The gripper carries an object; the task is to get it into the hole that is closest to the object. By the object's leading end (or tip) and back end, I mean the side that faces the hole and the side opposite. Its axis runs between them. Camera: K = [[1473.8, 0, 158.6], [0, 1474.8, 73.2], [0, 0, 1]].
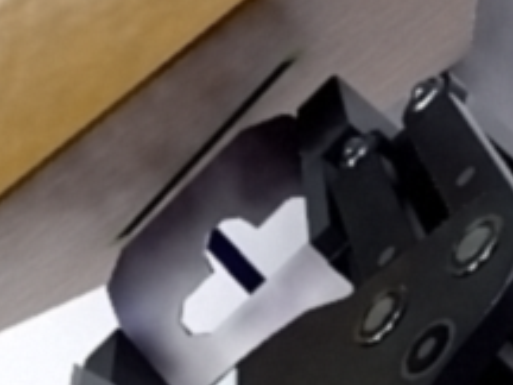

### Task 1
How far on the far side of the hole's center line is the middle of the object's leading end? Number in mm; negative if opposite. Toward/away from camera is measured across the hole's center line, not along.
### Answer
-2

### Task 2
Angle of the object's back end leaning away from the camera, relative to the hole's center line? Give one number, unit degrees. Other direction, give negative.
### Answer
3

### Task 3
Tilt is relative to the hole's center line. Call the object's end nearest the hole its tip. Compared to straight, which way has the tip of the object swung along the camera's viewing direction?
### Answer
Toward the camera

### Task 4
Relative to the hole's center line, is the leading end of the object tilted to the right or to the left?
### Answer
Left

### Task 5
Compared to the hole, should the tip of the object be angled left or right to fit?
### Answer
Right.

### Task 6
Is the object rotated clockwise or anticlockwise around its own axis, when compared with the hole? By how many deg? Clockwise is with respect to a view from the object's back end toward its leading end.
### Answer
20° clockwise

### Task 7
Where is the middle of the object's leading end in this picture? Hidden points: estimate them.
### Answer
(182, 189)

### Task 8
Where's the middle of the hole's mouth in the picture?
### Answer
(200, 154)

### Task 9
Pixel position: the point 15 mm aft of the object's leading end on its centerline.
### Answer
(256, 274)

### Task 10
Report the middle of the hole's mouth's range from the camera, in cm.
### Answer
20.1 cm

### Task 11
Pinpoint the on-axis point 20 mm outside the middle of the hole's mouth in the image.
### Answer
(286, 274)

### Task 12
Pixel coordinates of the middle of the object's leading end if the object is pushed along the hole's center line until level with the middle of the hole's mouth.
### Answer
(170, 172)

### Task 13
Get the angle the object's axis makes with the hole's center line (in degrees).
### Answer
7
